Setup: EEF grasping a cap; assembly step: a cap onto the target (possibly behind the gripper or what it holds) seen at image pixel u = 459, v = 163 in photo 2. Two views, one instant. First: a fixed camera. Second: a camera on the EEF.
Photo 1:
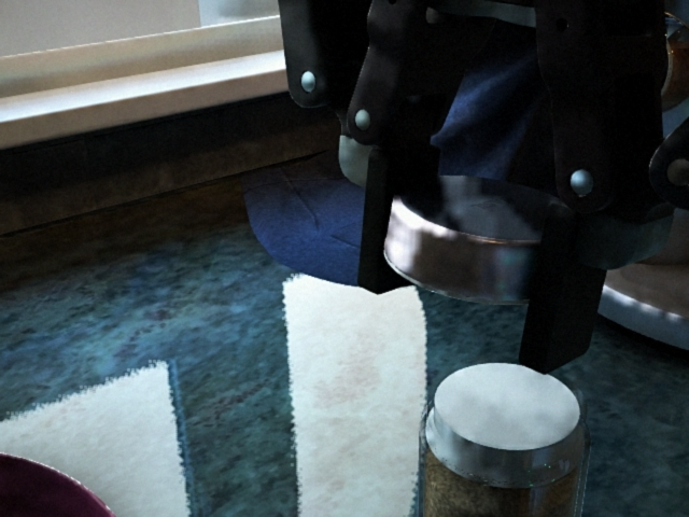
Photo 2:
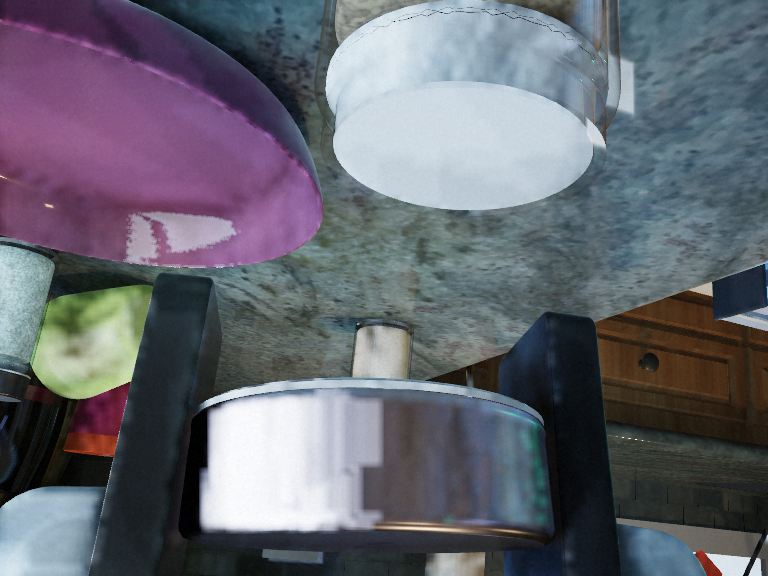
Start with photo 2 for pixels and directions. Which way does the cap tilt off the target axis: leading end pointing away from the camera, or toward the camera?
away
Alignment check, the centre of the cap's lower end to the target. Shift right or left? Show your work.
Leading end at (368, 425), target at (459, 163)
Gap along the axis ≈ 37.7 mm
Pushed straight on, it lands at (395, 165)
Its miss has a component of 63.8 px left
Scale that way ≈ 6.92 px/mm
Offset = 63.8 / 6.92 = 9.2 mm
Answer: right
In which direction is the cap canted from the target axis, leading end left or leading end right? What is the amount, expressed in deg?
left, 5°
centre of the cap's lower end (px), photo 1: (476, 262)
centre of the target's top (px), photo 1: (506, 399)
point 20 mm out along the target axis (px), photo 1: (511, 332)
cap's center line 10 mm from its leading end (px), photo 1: (483, 223)
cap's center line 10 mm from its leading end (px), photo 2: (366, 505)
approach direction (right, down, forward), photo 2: [0.10, -0.95, 0.30]
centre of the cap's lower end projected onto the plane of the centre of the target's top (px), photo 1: (470, 392)
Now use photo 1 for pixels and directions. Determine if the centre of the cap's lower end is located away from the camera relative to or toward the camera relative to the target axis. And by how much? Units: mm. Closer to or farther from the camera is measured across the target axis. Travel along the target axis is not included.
away, 1.9 mm
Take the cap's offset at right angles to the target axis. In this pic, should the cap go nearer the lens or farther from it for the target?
Nearer
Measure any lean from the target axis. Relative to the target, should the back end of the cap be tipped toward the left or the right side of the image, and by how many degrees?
Toward the left side, 7 degrees
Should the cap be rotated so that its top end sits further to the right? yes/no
no
